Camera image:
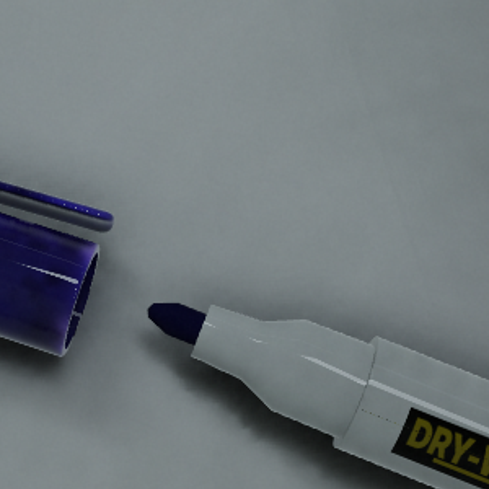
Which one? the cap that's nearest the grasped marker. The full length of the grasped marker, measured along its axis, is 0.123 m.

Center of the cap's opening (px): (81, 300)
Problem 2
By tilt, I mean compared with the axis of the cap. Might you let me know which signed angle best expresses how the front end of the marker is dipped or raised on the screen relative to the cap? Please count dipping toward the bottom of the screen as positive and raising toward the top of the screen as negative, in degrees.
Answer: -4°
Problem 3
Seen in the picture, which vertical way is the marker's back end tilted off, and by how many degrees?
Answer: Down, 4°
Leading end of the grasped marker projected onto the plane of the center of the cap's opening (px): (85, 288)
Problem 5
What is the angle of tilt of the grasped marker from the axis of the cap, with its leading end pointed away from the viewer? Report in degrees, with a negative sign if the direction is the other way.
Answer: 1
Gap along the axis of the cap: 9 mm
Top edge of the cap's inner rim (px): (96, 252)
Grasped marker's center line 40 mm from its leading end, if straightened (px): (447, 407)
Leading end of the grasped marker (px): (147, 308)
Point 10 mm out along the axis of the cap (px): (153, 324)
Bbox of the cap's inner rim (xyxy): [64, 252, 97, 349]
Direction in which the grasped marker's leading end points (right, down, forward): [-0.92, -0.36, 0.12]
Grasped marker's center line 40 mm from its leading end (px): (442, 426)
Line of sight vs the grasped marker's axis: 87°
